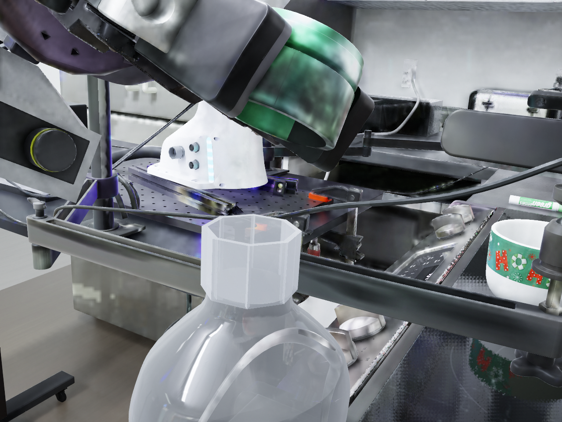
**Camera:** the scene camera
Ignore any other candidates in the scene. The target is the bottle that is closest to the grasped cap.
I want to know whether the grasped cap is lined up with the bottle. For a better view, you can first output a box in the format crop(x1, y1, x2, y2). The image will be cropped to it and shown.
crop(100, 0, 430, 330)
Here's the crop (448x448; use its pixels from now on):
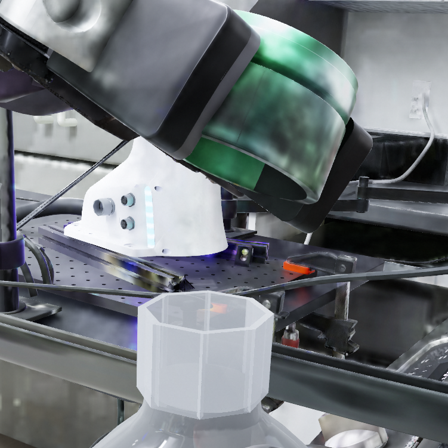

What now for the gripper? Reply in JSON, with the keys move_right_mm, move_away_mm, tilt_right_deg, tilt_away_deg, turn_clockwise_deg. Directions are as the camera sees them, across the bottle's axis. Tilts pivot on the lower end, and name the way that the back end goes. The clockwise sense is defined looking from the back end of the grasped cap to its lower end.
{"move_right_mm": -3.5, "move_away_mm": 8.0, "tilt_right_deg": -20, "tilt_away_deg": -19, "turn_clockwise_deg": 0}

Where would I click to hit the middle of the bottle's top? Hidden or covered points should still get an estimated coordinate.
(205, 310)

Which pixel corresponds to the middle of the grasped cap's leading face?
(232, 167)

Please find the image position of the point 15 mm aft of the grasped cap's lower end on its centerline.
(265, 84)

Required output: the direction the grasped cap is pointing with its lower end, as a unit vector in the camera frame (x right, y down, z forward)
[-0.38, 0.93, -0.05]

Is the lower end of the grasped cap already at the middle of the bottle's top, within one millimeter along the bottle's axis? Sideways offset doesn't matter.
No

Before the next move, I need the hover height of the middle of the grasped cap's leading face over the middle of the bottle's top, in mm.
27.8 mm

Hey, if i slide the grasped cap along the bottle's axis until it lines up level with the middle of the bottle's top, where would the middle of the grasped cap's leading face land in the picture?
(224, 325)

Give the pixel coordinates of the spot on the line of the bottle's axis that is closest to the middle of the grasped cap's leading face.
(211, 160)

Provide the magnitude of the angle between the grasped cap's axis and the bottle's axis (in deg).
27°
